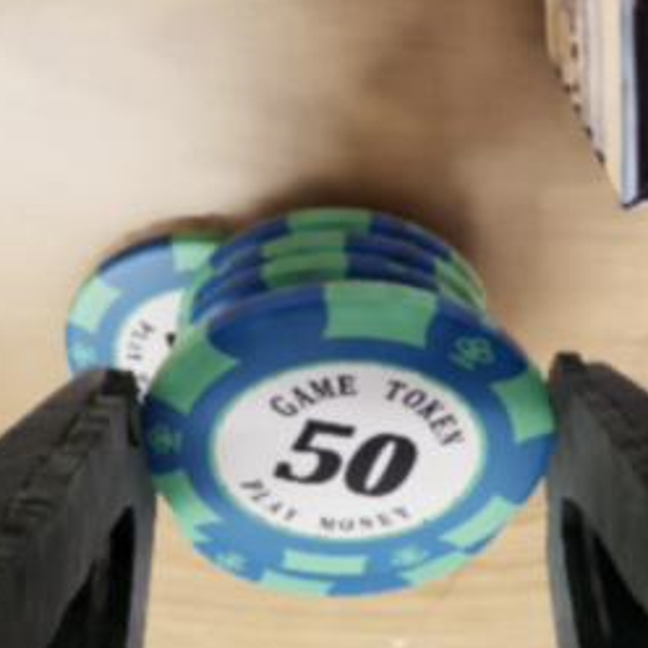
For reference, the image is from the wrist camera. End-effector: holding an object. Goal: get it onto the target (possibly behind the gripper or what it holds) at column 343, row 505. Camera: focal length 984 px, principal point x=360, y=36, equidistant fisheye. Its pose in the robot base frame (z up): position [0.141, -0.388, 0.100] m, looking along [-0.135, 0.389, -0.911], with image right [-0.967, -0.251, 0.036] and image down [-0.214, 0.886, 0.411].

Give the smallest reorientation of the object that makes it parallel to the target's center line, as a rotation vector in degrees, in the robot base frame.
[-1, -1, 0]
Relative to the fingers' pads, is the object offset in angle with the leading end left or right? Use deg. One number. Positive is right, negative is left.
-1
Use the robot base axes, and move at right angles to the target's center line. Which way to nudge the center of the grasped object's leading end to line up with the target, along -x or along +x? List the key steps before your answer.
Move right ≈ -0.7 mm, along [-0.97, -0.26, 0.00]
Move farther from the camera ≈ 16.5 mm, along [-0.26, 0.97, 0.00]
x: -0.7 × -0.97 + 16.5 × -0.26 = -3.6 mm
So: -x
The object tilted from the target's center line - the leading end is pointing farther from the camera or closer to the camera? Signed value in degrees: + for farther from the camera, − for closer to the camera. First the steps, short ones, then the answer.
Leading end at x=347, y=435
10 mm back along its center line: x=349, y=513
If it were straight, that would be at x=350, y=514
The difference has a component of 0.8 px closer to the camera
At about 6.6 px/mm, that's 0.8 / 6.6 = 0.1 mm
Its tail end leans asin(0.1 / 10) = 1° that way, so its leading end points farther from the camera
So: 1
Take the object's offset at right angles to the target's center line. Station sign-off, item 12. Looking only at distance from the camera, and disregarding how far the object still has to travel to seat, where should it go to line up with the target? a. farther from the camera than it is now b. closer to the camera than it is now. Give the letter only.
a
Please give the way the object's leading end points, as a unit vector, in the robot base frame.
[-0.01, 0.01, -1.00]
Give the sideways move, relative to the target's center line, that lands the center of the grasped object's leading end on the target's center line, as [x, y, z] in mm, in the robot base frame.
[-3.7, 16.1, 0.0]
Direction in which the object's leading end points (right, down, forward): [-0.03, -0.40, 0.92]
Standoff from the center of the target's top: 4.3 mm
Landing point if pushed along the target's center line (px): x=346, y=405
